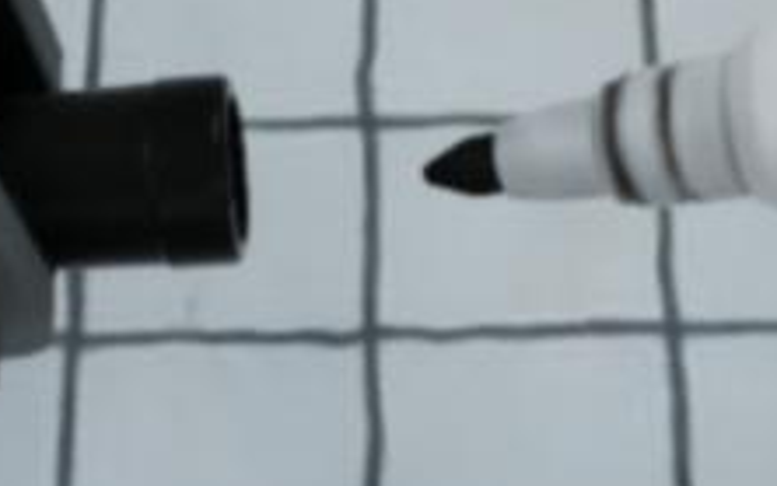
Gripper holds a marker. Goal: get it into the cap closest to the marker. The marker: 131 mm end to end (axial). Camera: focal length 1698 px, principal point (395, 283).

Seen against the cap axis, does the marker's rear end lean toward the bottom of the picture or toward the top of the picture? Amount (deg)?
5° up
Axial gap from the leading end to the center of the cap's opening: 15.8 mm
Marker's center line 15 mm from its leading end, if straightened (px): (594, 163)

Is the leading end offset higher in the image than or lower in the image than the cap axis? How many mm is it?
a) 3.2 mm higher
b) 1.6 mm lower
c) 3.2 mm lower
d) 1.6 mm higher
b

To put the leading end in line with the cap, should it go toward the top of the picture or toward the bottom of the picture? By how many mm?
1.6 mm up
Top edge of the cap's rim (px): (232, 93)

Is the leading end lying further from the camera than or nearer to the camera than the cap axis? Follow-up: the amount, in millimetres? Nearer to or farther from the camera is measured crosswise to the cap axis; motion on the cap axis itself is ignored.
Can't tell exactly from this view: somewhere between 5.0 mm further and 17.0 mm further. A closer look or another angle would help.
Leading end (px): (425, 174)
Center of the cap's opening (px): (237, 169)
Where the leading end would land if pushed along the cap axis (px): (248, 186)

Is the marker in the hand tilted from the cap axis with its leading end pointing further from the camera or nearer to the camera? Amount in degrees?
24° further

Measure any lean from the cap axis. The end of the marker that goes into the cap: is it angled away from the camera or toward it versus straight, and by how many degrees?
Away from the camera, 24°
